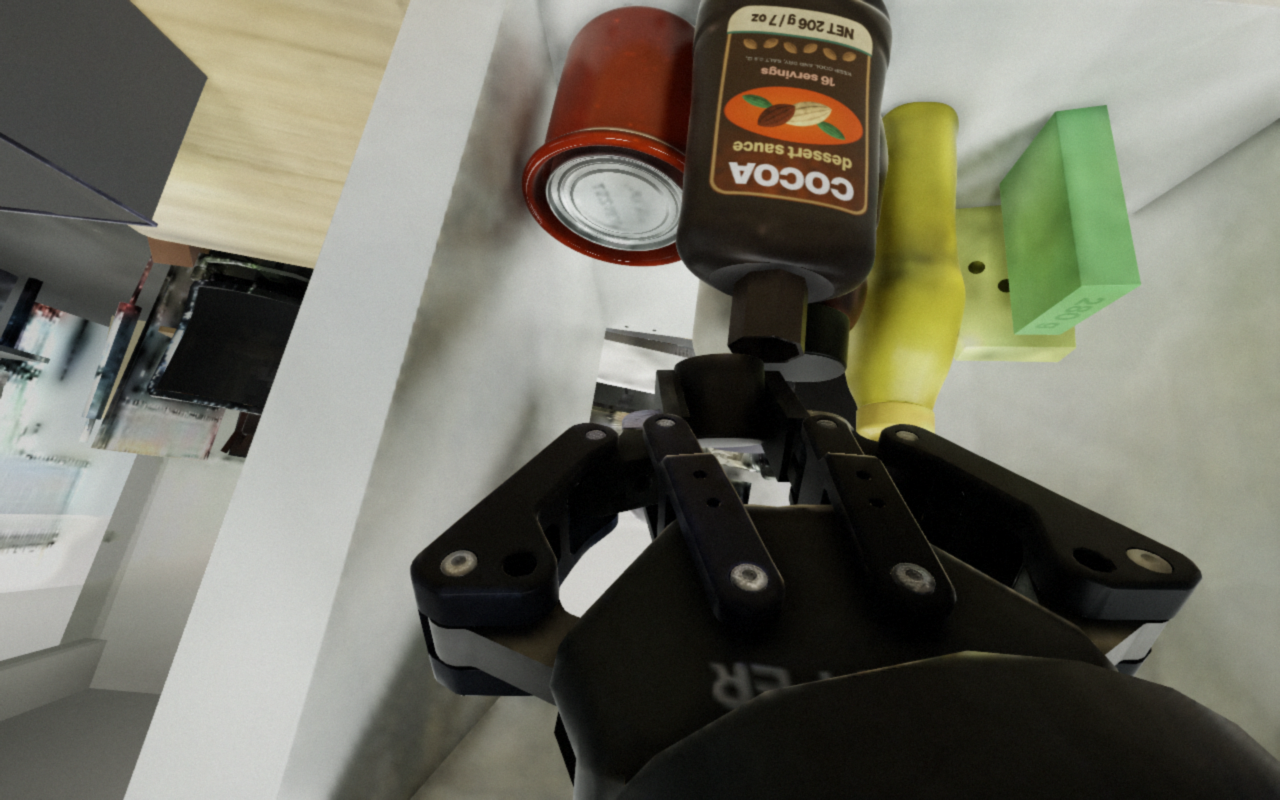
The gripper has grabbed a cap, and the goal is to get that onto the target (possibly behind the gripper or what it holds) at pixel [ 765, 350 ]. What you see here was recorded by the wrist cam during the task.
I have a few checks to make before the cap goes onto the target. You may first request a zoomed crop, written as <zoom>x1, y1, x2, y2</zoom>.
<zoom>600, 230, 860, 490</zoom>
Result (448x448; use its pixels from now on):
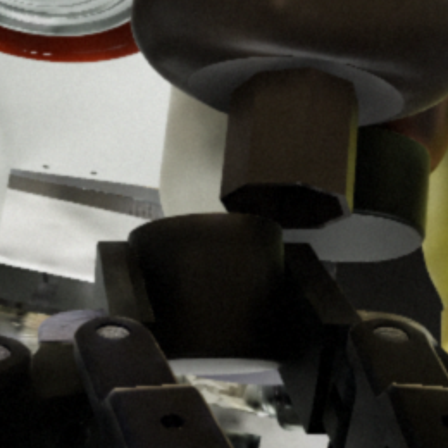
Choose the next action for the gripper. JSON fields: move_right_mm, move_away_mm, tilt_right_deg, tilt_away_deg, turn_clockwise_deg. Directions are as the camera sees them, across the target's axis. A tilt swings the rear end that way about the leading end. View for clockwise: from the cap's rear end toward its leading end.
{"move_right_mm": 14.9, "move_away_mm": -2.6, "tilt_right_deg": -7, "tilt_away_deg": -5, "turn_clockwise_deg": 0}
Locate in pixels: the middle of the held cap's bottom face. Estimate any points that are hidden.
[203, 234]
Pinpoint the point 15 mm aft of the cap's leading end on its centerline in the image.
[205, 308]
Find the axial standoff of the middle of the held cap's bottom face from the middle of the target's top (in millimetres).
5.8 mm
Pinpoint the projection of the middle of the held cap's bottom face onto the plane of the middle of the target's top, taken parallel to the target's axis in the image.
[206, 206]
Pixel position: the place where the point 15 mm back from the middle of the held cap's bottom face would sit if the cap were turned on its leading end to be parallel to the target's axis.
[195, 306]
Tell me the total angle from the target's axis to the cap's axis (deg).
9°
